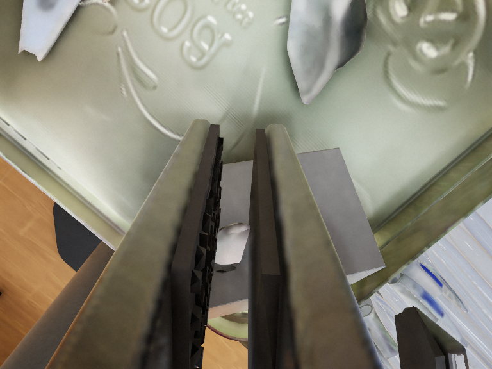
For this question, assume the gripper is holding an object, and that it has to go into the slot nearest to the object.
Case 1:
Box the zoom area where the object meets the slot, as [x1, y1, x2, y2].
[120, 170, 280, 330]
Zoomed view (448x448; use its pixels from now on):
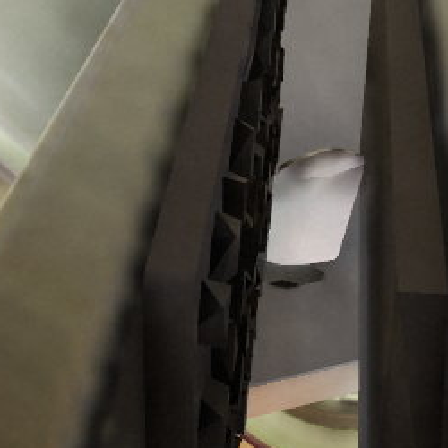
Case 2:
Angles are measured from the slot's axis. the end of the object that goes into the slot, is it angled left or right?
left
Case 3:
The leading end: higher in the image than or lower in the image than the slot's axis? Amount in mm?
6 mm lower
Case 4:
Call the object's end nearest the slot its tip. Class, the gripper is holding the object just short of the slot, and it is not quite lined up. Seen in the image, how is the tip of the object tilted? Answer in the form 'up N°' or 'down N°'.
down 13.5°
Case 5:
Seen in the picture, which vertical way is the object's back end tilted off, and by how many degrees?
Up, 13.5°
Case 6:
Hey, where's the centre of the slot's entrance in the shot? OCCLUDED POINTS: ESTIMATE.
(288, 273)
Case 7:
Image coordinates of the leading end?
(294, 259)
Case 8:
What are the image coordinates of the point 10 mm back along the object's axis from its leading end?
(312, 200)
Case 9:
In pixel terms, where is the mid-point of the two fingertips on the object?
(324, 16)
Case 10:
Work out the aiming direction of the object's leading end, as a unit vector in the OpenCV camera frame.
[-0.18, 0.62, 0.76]
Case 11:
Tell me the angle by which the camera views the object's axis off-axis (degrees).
29.0
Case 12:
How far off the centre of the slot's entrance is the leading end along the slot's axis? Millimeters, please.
Unclear when looking along the axis: probably 25 to 39 mm. A look from the side would help.
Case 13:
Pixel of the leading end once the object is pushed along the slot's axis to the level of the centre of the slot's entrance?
(264, 327)
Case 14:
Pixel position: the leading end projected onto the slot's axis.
(324, 193)
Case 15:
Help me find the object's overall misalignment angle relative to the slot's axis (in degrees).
13.6
